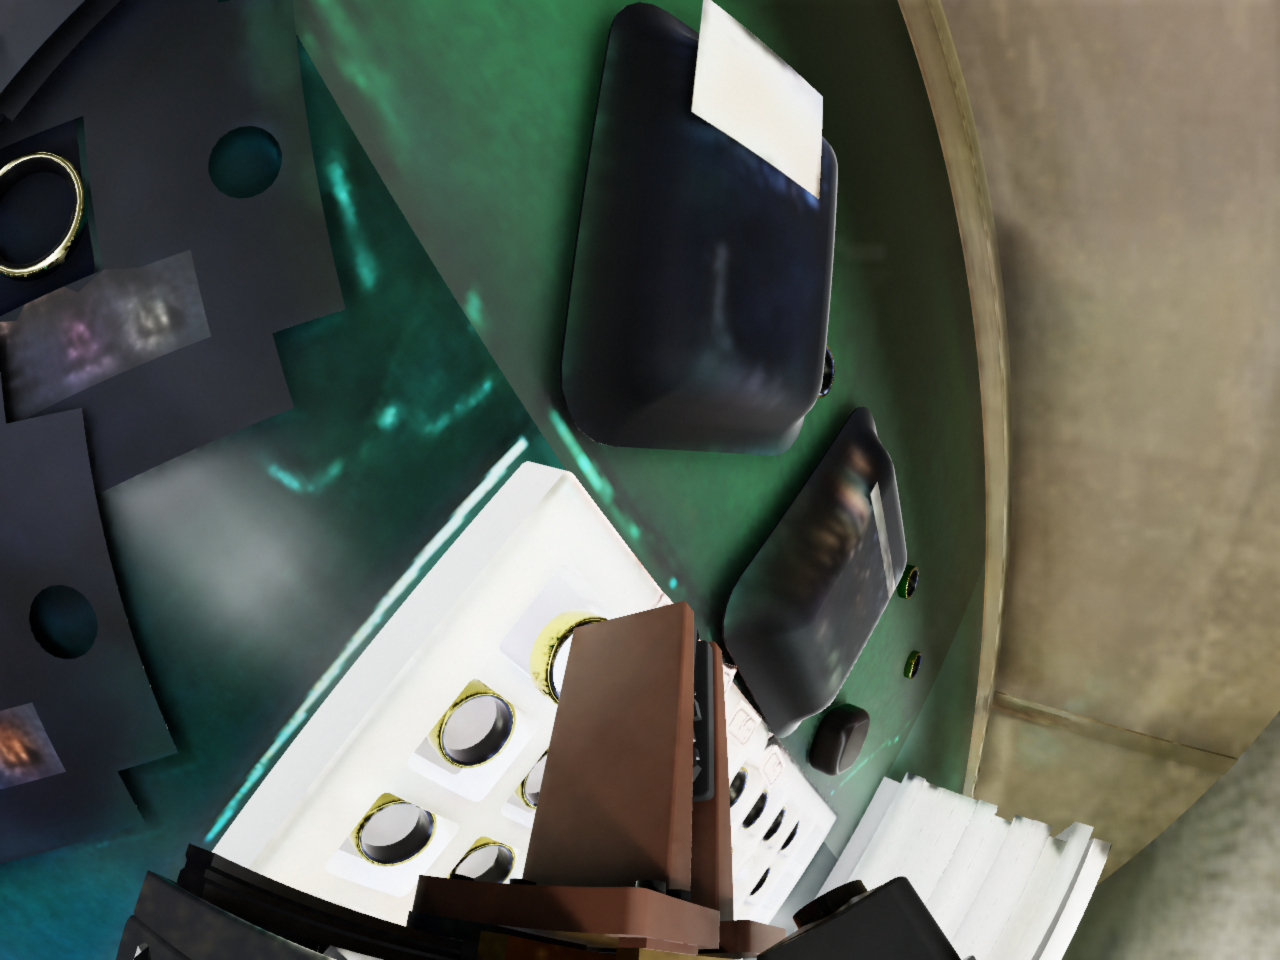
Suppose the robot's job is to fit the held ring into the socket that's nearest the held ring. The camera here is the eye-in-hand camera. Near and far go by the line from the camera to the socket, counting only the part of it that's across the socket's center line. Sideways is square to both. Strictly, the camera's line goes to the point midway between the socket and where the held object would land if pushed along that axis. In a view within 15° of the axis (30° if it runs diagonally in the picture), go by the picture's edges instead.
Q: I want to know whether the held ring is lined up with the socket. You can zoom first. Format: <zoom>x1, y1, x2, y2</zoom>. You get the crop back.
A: <zoom>430, 460, 710, 740</zoom>
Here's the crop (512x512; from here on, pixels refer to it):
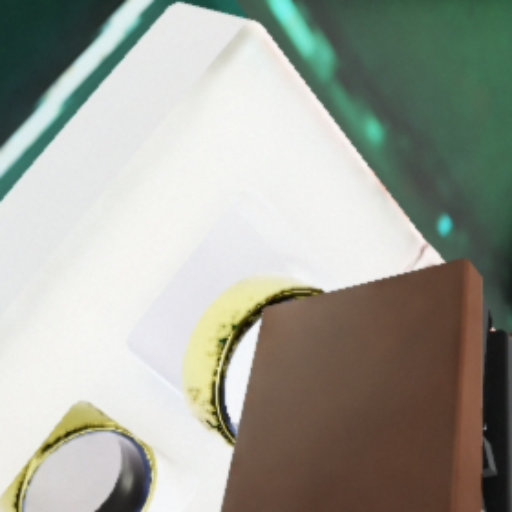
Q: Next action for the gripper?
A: Shift the held ring 3.8 mm up in the image and 2.6 mm away from the camera. Then guide it straight in.
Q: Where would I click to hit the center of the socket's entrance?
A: (241, 316)
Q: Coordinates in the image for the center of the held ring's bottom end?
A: (252, 355)
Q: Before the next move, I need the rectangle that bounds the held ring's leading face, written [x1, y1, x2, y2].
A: [178, 270, 319, 436]
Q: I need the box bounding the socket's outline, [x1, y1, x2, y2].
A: [121, 183, 345, 437]
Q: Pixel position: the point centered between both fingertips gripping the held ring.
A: (400, 336)
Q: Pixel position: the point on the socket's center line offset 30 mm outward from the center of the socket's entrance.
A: (395, 401)
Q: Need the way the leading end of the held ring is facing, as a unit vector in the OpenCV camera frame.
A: [-0.70, -0.13, 0.70]
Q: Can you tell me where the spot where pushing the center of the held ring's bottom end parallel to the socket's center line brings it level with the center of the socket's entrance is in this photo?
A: (215, 333)
